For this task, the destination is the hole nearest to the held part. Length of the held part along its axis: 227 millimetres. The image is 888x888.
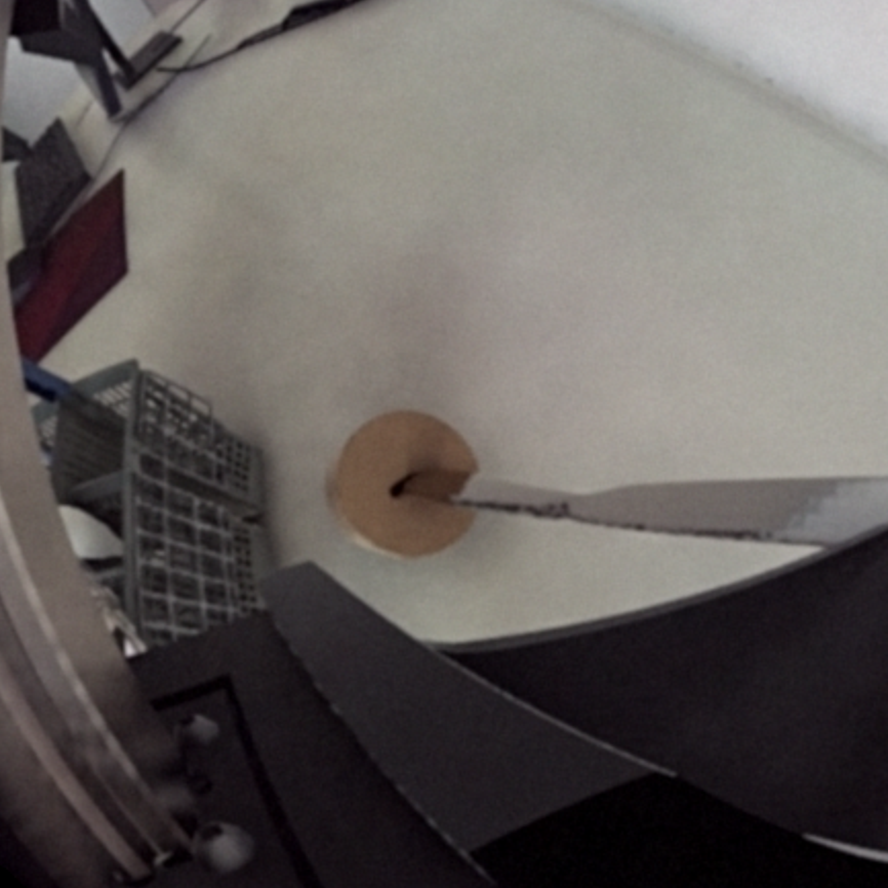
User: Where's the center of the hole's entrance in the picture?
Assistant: (411, 483)
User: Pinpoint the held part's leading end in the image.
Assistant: (418, 479)
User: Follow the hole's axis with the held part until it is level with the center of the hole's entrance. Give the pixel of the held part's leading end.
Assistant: (417, 480)
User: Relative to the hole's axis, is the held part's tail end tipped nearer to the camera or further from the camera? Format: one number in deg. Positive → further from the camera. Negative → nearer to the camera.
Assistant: 2
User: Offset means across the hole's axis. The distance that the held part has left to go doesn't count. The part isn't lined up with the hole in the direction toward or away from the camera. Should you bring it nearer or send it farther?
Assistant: Nearer
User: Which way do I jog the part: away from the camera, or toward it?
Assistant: toward
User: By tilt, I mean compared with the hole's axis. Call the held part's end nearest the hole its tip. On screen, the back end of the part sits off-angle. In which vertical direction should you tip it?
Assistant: Up
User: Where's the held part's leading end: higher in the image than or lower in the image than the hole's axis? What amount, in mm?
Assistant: 0.5 mm higher
